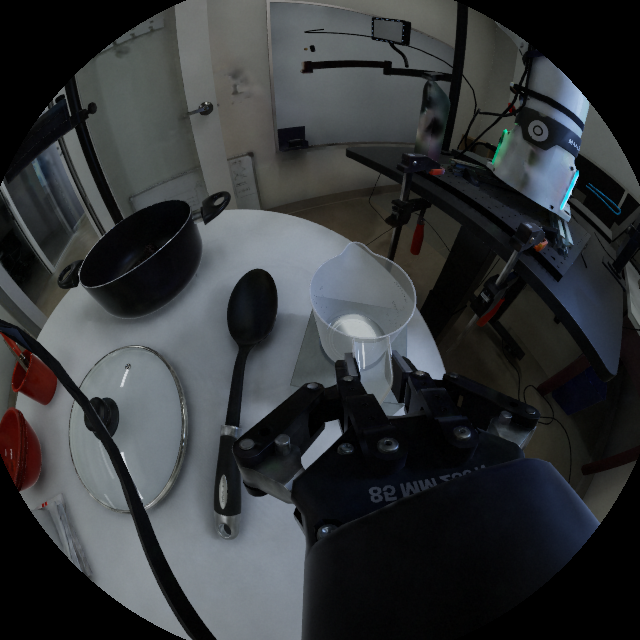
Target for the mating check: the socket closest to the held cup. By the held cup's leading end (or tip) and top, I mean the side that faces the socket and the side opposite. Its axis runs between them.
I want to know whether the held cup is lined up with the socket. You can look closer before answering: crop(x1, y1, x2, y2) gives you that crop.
crop(270, 240, 430, 400)
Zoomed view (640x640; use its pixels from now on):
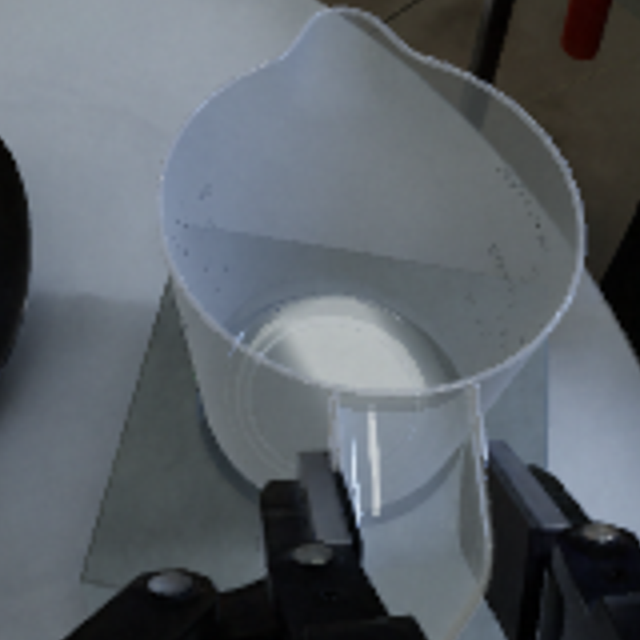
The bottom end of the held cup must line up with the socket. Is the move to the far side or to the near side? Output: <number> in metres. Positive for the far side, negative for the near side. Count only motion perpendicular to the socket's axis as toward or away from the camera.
0.0037
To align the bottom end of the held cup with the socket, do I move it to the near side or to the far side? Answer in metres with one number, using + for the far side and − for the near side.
0.0037
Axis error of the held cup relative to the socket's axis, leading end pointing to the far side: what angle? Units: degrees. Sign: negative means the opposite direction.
5
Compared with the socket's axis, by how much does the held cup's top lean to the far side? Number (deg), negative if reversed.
-5
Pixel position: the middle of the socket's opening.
(333, 402)
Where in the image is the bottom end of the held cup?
(333, 397)
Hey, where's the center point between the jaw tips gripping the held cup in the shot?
(396, 495)
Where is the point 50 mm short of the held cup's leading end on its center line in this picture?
(354, 297)
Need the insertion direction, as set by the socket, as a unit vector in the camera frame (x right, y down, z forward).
[0.01, 0.58, 0.81]
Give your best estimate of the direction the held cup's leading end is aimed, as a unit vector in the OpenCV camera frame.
[0.03, 0.51, 0.86]
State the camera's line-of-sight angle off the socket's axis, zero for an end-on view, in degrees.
31°
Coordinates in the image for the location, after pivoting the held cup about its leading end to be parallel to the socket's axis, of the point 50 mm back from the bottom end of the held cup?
(358, 280)
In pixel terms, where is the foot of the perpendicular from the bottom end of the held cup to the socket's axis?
(337, 386)
